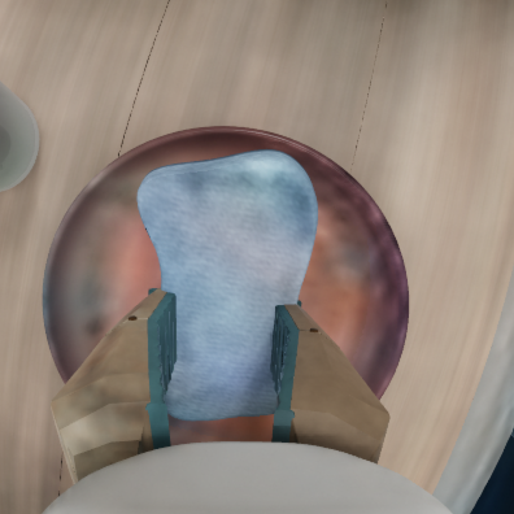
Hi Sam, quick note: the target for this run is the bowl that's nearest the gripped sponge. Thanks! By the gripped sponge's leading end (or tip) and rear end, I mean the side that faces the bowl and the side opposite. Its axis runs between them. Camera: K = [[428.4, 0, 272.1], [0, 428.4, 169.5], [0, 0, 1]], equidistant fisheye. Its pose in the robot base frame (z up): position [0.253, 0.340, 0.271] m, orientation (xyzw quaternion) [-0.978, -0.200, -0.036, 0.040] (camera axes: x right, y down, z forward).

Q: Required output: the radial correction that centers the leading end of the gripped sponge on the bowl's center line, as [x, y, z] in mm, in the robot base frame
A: [6.3, -22.4, 0.0]
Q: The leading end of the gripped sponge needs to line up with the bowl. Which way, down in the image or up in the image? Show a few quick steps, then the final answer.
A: Leading end at (228, 292), bowl at (224, 323)
Gap along the axis ≈ 26.4 mm
Pushed straight in, it lands at (229, 281)
Its miss has a component of 42.3 px up in the image
Scale that way ≈ 1.83 px/mm
Offset = 42.3 / 1.83 = 23.1 mm
So: Down
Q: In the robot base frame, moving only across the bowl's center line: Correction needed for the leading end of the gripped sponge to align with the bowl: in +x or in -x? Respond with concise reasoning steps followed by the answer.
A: Move right ≈ -2.9 mm, along [0.92, 0.39, 0.00]
Move down in the image ≈ 23.1 mm, along [0.39, -0.92, 0.00]
x: -2.9 × 0.92 + 23.1 × 0.39 = 6.3 mm
So: +x
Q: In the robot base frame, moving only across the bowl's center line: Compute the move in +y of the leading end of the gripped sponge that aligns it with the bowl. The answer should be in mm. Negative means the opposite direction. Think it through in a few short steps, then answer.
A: Move right ≈ -2.9 mm, along [0.92, 0.39, 0.00]
Move down in the image ≈ 23.1 mm, along [0.39, -0.92, 0.00]
y: -2.9 × 0.39 + 23.1 × -0.92 = -22.4 mm
So: -22.4
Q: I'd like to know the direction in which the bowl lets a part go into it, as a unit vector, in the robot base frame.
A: [0.00, 0.00, -1.00]
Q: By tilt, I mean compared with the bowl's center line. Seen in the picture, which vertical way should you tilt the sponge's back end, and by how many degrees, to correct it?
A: Up, 12°
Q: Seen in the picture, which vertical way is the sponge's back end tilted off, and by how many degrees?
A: Down, 12°
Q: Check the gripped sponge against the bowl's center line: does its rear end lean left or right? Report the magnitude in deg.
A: Left, 1 degree
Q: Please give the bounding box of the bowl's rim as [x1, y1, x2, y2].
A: [47, 133, 403, 474]
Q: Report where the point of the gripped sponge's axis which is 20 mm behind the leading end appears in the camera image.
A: (227, 311)
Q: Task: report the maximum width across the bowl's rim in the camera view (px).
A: 357 px
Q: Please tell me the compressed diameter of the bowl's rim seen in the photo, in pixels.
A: 339 px
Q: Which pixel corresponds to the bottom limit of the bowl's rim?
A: (229, 475)
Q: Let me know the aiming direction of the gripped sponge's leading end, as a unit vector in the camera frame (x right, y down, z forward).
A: [-0.07, -0.14, 0.99]
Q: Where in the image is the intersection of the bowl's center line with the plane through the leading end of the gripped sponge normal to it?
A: (222, 339)
